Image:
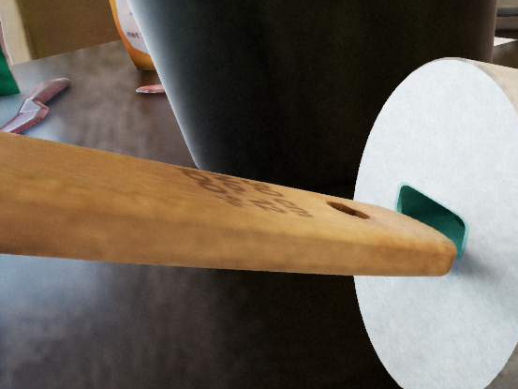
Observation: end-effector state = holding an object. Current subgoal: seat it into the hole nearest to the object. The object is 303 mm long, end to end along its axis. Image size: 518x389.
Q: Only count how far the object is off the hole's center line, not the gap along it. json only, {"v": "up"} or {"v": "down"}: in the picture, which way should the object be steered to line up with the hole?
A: {"v": "up"}
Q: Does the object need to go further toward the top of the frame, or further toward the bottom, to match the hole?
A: Further toward the top
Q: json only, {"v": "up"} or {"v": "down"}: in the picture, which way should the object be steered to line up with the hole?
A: {"v": "up"}
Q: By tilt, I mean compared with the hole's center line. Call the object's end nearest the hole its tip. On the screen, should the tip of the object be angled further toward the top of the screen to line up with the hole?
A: Yes
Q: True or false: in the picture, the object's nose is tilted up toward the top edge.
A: False
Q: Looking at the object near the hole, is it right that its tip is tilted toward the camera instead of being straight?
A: No
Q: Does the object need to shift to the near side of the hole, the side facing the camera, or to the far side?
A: far
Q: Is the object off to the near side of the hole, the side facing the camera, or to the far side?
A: near
